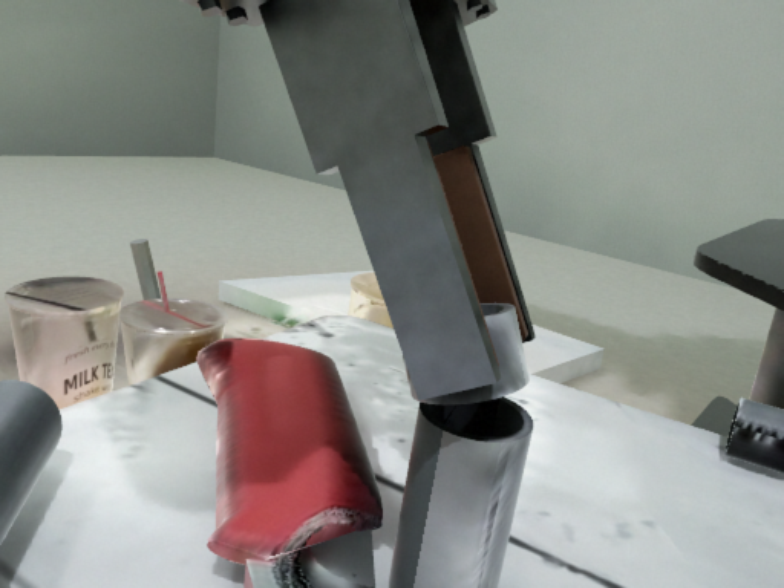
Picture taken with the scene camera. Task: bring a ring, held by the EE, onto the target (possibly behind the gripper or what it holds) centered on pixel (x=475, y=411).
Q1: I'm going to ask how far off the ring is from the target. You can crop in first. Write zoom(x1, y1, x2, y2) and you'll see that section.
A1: zoom(360, 270, 590, 500)
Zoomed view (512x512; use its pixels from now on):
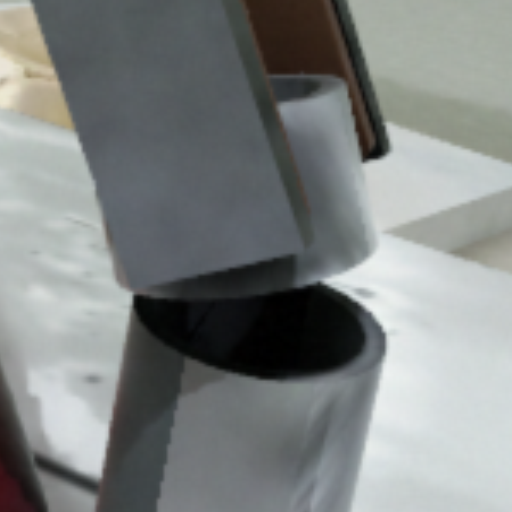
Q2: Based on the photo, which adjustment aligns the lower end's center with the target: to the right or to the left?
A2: right
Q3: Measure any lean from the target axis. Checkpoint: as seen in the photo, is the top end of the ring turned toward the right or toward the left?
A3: left
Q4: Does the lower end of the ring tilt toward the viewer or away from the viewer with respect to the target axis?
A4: toward
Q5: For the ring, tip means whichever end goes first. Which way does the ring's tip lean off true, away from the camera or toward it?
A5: Toward
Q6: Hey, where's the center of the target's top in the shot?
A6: [258, 315]
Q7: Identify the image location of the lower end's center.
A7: [248, 264]
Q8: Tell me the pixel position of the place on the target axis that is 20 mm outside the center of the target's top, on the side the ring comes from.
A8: [291, 124]
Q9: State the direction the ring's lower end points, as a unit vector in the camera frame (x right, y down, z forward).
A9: [0.18, 0.98, 0.08]
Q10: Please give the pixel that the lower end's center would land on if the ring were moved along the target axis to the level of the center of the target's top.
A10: [241, 307]
